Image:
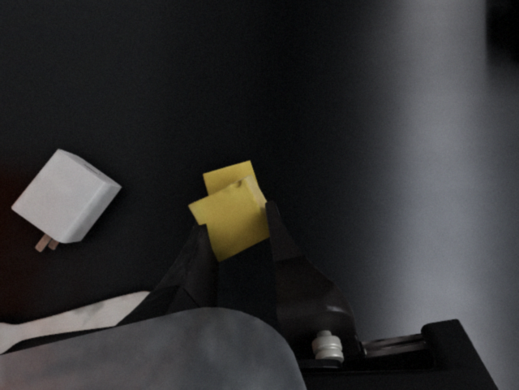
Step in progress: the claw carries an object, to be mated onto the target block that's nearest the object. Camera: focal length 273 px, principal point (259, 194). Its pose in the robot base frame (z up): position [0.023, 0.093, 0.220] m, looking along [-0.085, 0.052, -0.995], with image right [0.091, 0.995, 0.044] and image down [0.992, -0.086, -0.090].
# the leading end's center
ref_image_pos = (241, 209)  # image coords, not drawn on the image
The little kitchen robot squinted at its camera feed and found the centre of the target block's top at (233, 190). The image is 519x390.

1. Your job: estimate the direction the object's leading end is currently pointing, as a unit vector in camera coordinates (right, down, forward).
[0.11, -0.12, 0.99]
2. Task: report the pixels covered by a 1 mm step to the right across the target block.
1.5
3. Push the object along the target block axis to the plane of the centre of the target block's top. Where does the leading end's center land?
(242, 210)
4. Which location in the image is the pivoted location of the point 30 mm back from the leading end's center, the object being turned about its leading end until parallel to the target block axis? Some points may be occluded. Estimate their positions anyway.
(240, 207)
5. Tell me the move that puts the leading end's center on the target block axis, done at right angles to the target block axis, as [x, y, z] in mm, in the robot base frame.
[-13.7, -4.8, 0.0]
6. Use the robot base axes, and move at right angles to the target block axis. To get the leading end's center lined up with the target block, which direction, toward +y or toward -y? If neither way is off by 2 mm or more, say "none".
-y
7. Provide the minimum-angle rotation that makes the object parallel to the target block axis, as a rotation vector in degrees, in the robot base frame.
[-10, -11, 0]
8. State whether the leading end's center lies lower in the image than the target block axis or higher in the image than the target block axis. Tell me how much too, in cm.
lower, 1.32 cm
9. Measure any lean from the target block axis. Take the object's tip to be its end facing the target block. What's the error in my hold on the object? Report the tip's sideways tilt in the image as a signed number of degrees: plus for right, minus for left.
9°
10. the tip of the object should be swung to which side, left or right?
left
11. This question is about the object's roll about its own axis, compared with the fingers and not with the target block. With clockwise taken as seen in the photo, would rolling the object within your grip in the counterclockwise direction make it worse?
Yes
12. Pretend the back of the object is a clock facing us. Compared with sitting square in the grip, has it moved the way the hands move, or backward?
It has moved backward, 14°.
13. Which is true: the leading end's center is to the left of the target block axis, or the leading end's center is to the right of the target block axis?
right
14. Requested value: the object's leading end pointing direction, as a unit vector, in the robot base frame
[-0.20, 0.17, -0.97]
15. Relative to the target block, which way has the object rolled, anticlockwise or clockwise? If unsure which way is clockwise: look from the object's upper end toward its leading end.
anticlockwise
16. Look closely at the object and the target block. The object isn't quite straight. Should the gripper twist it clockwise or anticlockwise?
clockwise
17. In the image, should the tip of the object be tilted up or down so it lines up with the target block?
down
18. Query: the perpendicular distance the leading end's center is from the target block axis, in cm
1.45 cm
